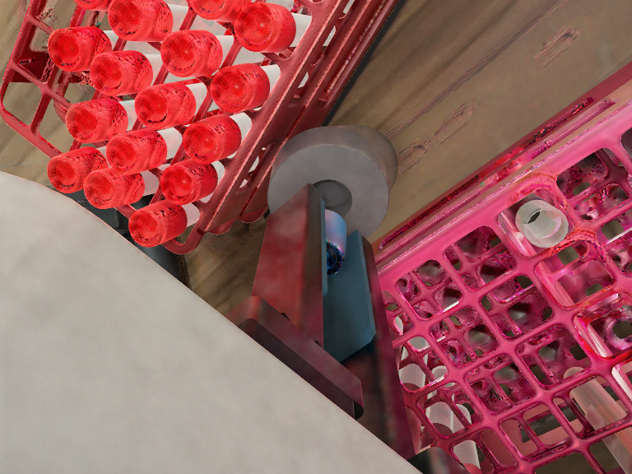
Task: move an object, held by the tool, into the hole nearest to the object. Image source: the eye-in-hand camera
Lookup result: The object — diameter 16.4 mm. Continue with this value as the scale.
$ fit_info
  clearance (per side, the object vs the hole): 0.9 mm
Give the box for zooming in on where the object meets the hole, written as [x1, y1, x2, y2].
[280, 140, 390, 250]
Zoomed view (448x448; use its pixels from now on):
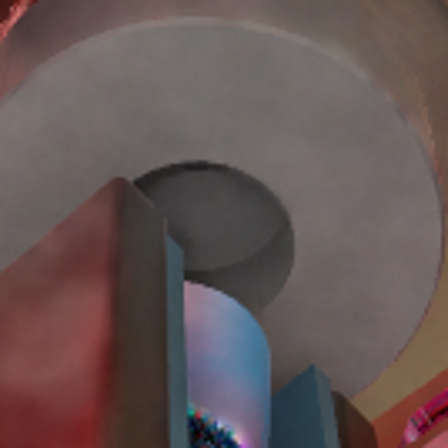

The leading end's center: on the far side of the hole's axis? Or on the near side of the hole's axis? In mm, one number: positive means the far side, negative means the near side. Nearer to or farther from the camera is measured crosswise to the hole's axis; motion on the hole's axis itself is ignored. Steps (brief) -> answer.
Leading end at (174, 363), hole at (196, 248)
Gap along the axis ≈ 19.5 mm
Pushed straight in, it lands at (177, 245)
Its miss has a component of 3.3 px to the near side
Scale that way ≈ 9.29 px/mm
Offset = 3.3 / 9.29 = 0.4 mm
Final answer: -0.4

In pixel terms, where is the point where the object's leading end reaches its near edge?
(175, 278)

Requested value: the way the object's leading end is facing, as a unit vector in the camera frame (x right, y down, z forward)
[0.04, -0.53, 0.85]

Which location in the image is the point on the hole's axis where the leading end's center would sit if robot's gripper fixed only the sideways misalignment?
(195, 367)

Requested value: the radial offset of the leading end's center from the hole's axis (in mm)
1.8 mm
